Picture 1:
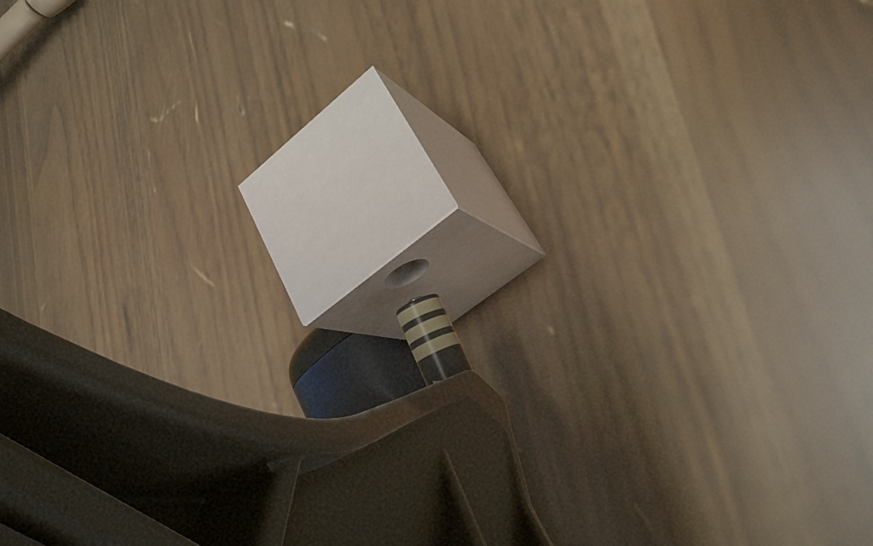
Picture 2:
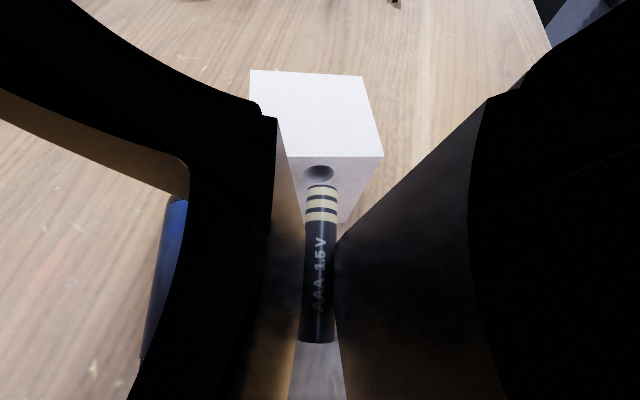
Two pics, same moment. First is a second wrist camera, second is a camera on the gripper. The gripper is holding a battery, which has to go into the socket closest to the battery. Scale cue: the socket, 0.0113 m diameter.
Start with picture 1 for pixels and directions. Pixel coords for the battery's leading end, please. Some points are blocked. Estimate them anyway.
[414, 299]
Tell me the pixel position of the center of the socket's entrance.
[406, 274]
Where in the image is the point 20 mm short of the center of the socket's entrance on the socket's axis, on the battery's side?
[448, 349]
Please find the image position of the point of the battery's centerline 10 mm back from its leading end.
[433, 341]
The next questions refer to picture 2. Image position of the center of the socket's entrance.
[318, 174]
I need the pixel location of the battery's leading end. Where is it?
[322, 187]
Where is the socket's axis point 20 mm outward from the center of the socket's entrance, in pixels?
[324, 226]
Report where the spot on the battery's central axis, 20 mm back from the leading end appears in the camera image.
[319, 248]
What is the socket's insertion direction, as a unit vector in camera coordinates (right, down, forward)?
[-0.11, -0.88, 0.46]
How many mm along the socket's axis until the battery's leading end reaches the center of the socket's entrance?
7.4 mm
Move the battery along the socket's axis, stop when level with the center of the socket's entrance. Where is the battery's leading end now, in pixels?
[319, 169]
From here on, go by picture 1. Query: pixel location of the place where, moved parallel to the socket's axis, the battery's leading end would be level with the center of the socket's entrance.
[399, 271]
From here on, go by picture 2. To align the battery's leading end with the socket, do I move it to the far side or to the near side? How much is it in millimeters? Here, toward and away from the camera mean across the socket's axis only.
Far side, 3.2 mm
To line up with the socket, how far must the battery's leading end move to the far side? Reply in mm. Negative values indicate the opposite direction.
3.2
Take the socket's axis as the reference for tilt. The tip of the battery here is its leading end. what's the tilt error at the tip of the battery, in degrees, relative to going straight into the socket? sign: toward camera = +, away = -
+5°
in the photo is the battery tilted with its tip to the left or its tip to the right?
right
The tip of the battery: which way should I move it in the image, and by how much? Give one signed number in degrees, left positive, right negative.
9°
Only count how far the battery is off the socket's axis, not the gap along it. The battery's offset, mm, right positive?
0.8 mm
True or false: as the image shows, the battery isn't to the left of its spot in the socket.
True
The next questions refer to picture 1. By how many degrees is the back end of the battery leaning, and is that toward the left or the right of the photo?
5°, toward the left.
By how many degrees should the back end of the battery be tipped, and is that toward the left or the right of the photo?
5°, toward the right.
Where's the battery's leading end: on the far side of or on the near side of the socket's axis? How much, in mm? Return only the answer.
Near side, 3.1 mm
